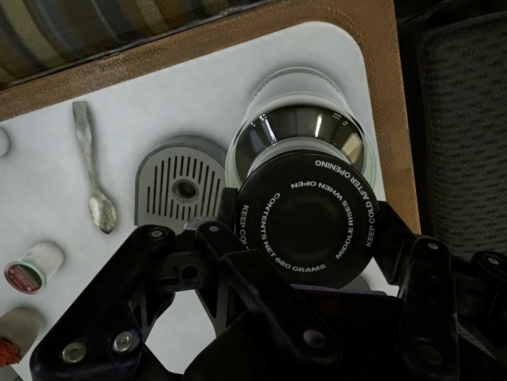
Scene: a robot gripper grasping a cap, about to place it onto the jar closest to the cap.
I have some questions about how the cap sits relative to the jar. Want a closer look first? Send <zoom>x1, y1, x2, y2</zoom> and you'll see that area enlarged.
<zoom>210, 70, 440, 300</zoom>
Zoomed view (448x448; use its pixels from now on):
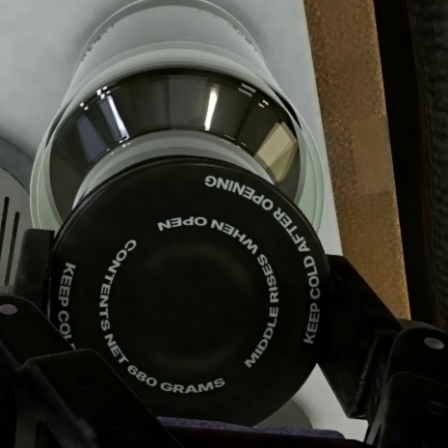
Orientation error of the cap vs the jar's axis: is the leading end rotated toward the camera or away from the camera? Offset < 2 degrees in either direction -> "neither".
away
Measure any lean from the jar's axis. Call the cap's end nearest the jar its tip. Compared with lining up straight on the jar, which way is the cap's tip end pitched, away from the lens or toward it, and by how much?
Away from the lens, 17.7°
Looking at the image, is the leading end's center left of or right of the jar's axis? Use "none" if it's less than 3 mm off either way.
none
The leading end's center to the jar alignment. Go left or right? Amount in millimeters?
left, 0.7 mm
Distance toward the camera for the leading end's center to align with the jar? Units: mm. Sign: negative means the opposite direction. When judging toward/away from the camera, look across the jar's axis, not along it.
0.4
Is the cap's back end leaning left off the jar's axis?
no
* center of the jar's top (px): (176, 254)
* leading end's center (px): (182, 297)
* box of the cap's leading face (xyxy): [41, 155, 320, 431]
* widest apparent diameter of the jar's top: 226 px
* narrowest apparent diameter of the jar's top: 199 px
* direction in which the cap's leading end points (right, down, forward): [-0.04, -0.13, 0.99]
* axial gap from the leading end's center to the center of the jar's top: 21.5 mm
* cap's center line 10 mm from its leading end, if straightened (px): (183, 320)
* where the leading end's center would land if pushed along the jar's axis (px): (179, 255)
